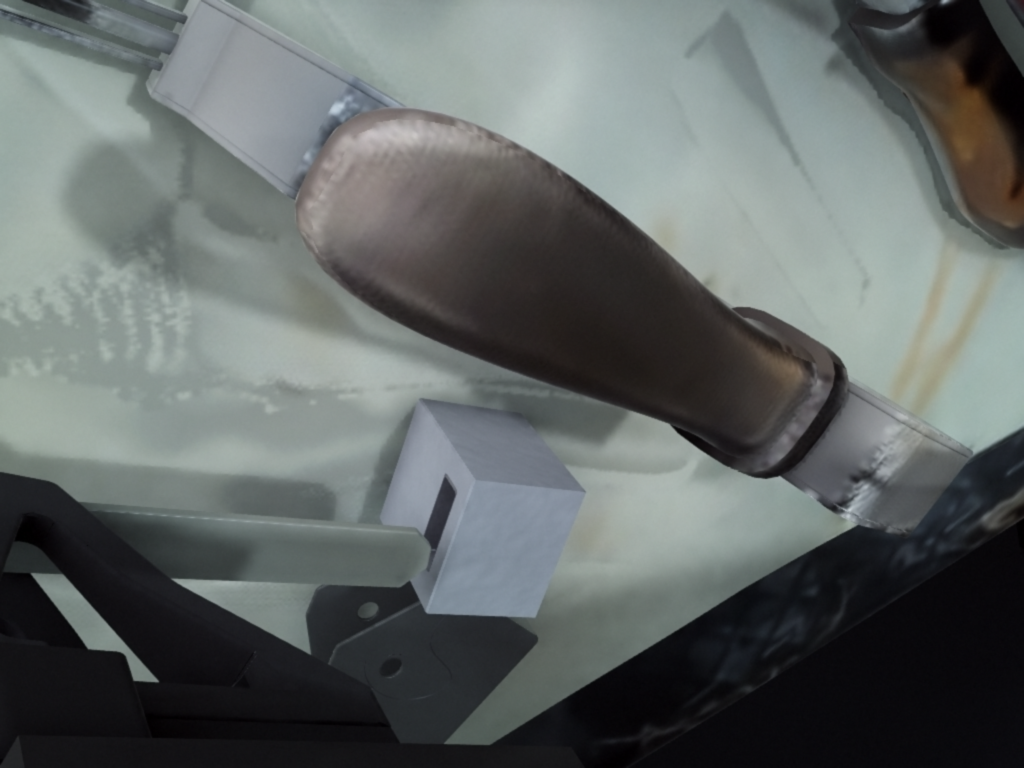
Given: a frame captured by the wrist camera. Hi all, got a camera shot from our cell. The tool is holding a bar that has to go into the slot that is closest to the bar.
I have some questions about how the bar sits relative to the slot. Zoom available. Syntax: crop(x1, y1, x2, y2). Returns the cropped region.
crop(220, 350, 580, 710)
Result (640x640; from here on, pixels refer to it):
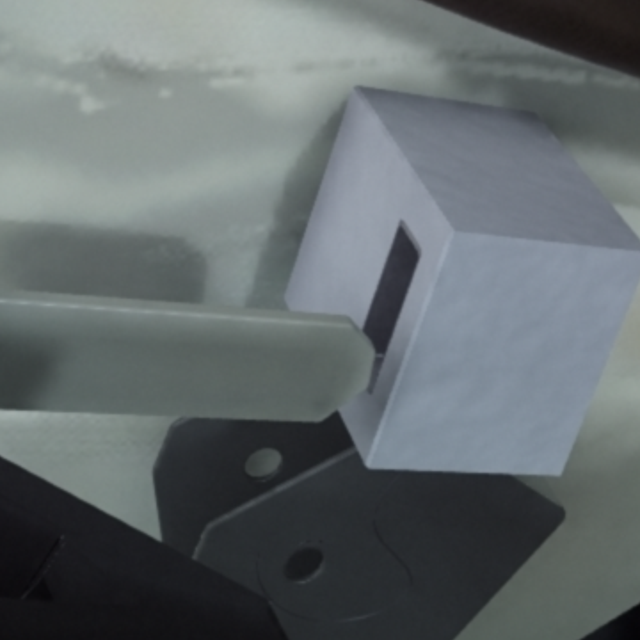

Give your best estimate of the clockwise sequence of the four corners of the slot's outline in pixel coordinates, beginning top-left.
[400, 223], [420, 255], [371, 390], [353, 356]

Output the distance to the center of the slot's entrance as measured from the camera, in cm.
23.4 cm

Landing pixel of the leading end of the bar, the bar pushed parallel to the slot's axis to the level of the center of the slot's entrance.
[413, 372]

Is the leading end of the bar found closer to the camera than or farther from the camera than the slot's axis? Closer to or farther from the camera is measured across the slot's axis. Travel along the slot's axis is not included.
Closer

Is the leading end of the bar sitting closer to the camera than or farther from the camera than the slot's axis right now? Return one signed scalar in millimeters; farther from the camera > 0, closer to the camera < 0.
-9.7

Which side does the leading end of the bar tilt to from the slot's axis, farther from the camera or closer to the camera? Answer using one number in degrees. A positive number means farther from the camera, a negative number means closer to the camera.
2

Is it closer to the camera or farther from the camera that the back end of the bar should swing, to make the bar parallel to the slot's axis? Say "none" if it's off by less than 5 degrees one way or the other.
none

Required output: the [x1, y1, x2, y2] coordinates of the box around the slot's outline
[353, 223, 420, 390]

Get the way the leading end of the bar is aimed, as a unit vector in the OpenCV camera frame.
[0.85, 0.14, 0.50]

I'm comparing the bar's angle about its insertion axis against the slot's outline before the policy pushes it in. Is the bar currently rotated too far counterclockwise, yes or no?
No.

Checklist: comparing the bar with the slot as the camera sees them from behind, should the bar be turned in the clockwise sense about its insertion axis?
No

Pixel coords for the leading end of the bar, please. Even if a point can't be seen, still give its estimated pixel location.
[371, 369]
